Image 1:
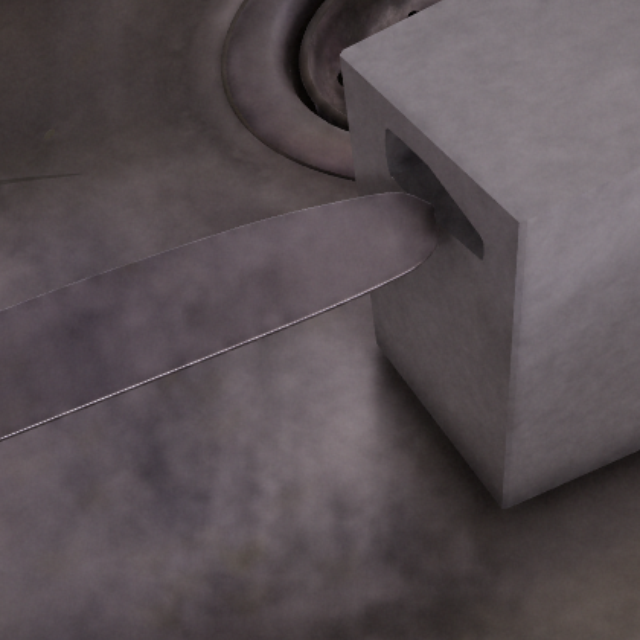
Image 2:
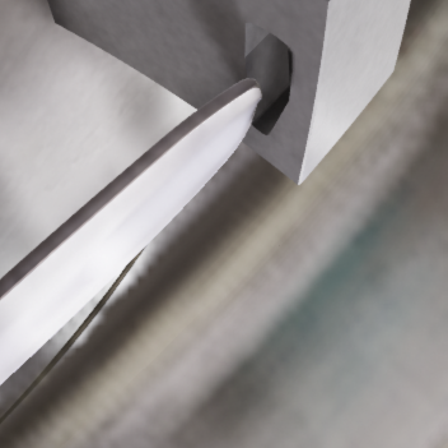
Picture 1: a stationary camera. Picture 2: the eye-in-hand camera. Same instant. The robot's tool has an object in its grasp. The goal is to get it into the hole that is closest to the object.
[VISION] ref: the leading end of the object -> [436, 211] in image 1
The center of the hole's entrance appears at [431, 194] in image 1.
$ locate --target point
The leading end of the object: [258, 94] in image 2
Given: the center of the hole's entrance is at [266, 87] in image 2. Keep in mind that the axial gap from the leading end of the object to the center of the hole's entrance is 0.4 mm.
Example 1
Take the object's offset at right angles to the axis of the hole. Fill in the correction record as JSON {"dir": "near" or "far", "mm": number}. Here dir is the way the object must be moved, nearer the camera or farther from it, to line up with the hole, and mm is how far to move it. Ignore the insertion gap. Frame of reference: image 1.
{"dir": "far", "mm": 0.6}
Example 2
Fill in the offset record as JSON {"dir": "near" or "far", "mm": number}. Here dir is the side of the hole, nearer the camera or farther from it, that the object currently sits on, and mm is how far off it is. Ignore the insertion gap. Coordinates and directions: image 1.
{"dir": "near", "mm": 0.6}
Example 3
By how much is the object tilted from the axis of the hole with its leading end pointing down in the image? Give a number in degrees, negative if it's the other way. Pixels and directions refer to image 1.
+4.4
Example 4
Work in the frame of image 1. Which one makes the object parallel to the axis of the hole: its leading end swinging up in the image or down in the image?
Up
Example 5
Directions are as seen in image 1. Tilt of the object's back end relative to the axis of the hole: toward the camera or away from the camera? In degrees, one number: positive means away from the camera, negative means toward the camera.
+1.4
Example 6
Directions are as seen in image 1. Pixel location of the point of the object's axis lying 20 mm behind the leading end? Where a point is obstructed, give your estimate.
[255, 282]
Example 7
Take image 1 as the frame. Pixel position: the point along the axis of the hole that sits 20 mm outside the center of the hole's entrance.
[257, 278]
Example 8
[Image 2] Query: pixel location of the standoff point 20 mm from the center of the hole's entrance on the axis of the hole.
[172, 185]
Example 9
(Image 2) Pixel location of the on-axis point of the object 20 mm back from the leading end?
[169, 187]
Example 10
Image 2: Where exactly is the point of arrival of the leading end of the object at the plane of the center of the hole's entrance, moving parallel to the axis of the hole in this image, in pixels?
[260, 92]
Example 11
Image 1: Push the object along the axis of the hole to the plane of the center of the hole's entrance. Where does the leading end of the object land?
[439, 209]
